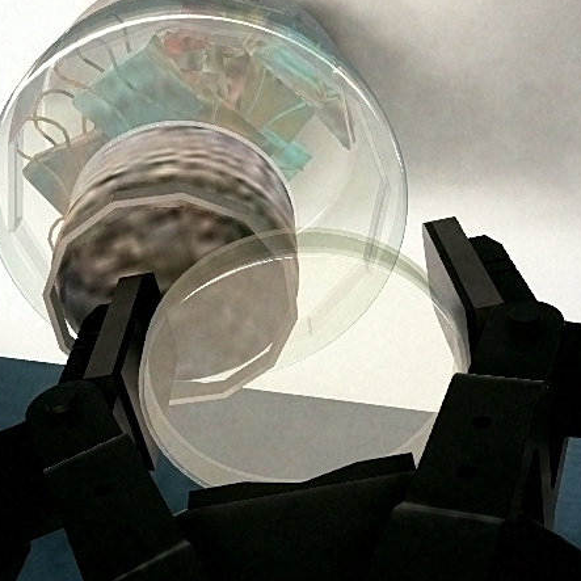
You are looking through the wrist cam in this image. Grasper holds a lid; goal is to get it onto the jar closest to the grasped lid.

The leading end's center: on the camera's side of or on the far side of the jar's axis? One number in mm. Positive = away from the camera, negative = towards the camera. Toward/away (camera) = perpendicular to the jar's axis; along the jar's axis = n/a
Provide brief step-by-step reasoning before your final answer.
Leading end at (303, 366), jar at (172, 306)
Gap along the axis ≈ 22.6 mm
Pushed straight on, it lands at (297, 301)
Its miss has a component of 9.4 px towards the camera
Scale that way ≈ 4.06 px/mm
Offset = 9.4 / 4.06 = 2.3 mm
So: -2.3
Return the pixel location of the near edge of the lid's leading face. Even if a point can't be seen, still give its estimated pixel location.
(315, 227)
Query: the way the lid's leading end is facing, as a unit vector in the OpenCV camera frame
[-0.07, -0.49, 0.87]
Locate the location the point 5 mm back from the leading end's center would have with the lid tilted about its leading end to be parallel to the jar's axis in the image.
(304, 383)
